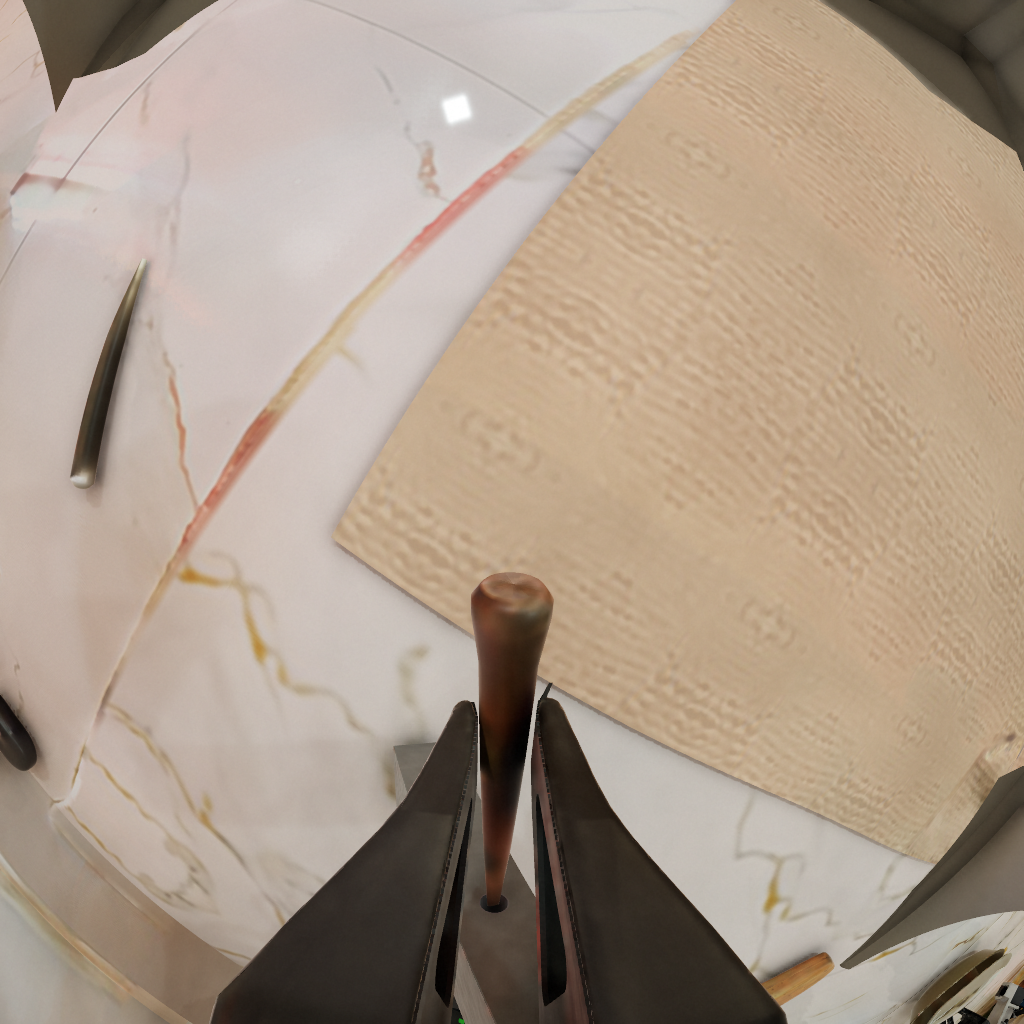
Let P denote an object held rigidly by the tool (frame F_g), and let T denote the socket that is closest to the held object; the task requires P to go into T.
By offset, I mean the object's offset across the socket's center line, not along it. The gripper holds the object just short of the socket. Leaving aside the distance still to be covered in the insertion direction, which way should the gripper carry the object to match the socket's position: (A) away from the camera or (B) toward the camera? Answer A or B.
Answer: A

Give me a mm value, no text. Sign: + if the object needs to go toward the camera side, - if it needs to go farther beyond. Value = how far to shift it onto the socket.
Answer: -2.2

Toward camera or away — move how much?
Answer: 2.2 mm away from the camera.

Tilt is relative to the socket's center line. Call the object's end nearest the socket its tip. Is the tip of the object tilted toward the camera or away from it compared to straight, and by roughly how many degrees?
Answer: Away from the camera, 12°

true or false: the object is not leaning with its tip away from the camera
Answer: false

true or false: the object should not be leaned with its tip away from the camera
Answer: true
